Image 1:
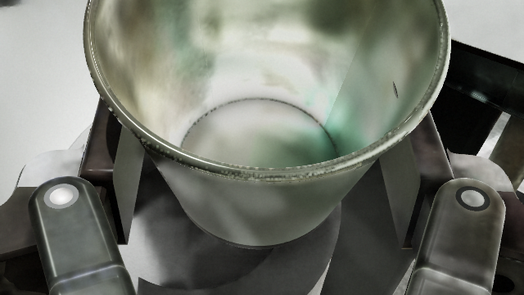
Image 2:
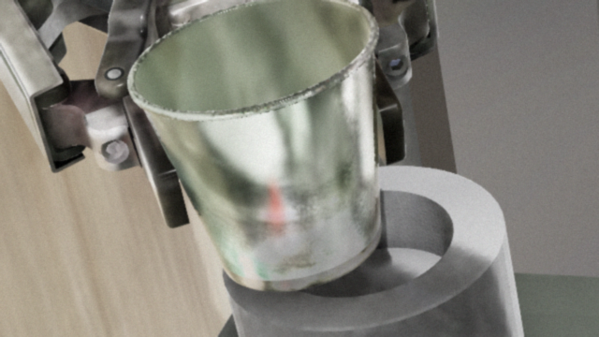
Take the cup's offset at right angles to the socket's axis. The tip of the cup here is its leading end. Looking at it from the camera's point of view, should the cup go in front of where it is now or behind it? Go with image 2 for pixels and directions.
behind

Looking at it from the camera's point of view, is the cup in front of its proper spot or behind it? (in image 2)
front

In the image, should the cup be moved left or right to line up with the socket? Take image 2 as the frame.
Right

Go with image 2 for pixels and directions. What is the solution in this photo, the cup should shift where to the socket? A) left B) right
B

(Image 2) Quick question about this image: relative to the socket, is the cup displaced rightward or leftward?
It's displaced leftward.

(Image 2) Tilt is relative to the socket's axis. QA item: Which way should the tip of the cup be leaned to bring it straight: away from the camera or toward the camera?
The tip should be leaned 2.4° away from the camera.

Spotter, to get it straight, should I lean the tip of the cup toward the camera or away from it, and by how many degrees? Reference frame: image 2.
Away from the camera, 2.4°
